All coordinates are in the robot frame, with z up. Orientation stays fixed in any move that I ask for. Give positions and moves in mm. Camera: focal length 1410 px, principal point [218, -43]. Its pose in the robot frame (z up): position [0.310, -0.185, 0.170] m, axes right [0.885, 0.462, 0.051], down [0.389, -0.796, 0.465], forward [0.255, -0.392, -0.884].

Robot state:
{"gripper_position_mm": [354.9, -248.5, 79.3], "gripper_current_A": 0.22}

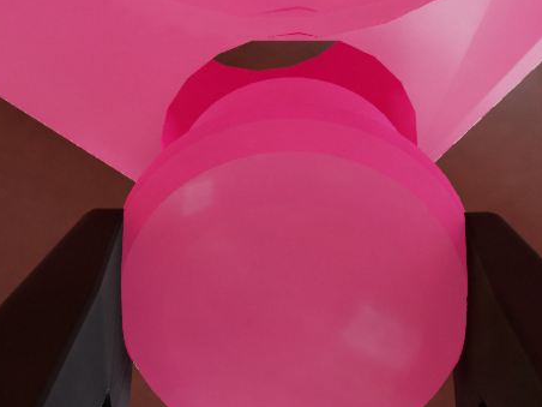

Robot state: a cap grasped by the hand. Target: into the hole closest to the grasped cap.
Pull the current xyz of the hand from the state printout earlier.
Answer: [354.9, -248.5, 79.3]
